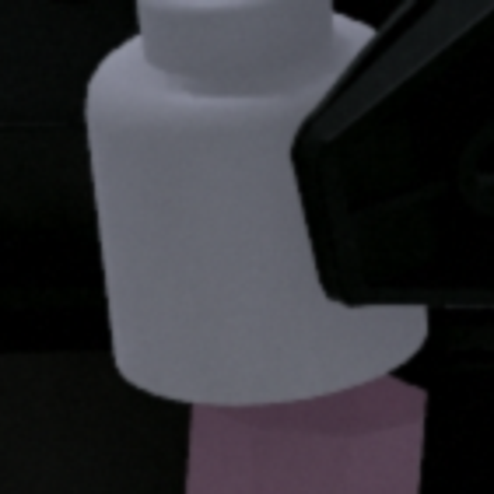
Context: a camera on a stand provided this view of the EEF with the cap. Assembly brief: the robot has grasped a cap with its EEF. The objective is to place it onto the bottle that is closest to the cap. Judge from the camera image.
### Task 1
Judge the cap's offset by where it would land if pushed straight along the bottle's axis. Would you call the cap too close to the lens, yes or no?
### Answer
Yes

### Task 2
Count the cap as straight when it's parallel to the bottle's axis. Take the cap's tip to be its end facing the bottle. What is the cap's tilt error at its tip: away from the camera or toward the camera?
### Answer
The tip is off by 5° away from the camera.

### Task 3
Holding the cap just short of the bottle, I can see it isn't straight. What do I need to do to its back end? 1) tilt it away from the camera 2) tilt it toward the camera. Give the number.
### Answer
1

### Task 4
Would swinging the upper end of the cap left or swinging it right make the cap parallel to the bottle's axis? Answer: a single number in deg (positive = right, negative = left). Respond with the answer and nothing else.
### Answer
10

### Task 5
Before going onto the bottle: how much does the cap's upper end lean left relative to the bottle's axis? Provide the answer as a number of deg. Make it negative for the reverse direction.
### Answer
10
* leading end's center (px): (271, 341)
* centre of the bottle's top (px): (311, 395)
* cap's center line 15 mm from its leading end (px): (250, 156)
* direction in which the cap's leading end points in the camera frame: [0.11, 0.90, 0.42]
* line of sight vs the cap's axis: 68°
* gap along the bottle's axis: 5 mm
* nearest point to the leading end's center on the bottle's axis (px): (316, 338)
